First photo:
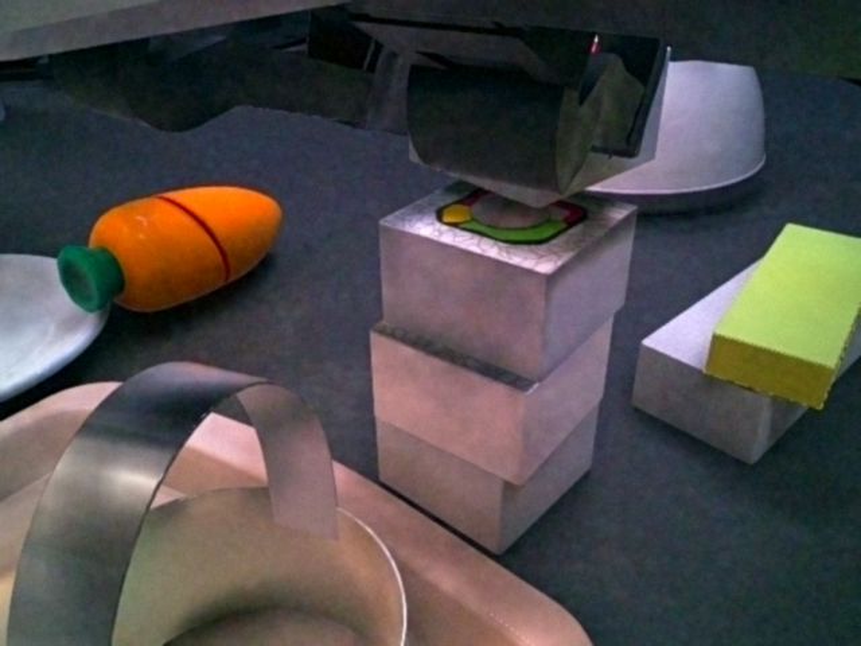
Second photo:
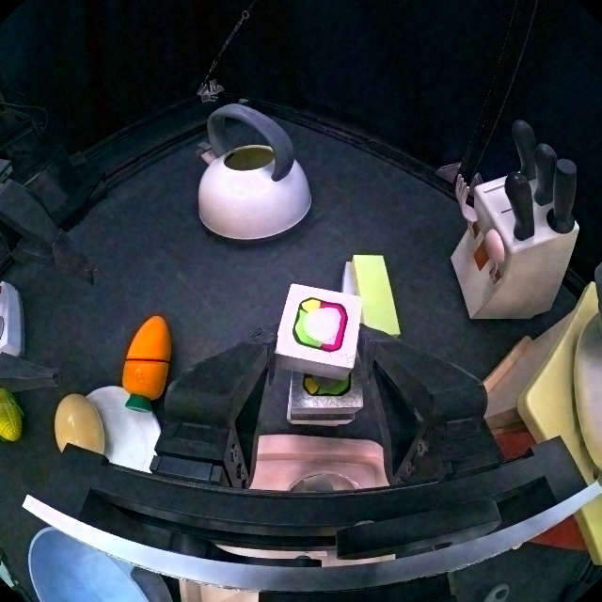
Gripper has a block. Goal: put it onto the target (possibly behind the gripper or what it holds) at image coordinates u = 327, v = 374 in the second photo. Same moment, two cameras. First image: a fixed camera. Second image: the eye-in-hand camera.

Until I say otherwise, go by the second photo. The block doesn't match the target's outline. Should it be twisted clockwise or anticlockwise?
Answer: anticlockwise

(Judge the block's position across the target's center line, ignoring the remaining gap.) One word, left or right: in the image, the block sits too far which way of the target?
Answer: left

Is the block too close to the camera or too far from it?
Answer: Too far

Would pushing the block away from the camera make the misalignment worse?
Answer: Yes

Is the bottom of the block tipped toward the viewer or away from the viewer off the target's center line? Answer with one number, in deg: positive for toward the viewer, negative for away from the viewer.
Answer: -1
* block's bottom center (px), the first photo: (531, 162)
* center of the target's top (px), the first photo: (510, 210)
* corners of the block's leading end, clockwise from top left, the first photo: (407, 162), (526, 123), (656, 161), (537, 213)
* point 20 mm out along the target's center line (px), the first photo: (515, 108)
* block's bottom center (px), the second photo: (316, 341)
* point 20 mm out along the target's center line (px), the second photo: (331, 362)
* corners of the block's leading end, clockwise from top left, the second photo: (291, 305), (354, 317), (344, 381), (275, 367)
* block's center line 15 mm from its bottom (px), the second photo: (319, 330)
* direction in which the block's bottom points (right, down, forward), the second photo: [-0.02, 0.50, 0.87]
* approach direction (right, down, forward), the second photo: [-0.02, 0.51, 0.86]
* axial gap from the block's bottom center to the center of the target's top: 0.37 cm
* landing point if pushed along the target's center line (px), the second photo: (316, 344)
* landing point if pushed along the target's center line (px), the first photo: (530, 178)

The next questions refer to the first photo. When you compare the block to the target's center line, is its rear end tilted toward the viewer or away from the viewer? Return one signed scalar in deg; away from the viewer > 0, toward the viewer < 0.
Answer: -1
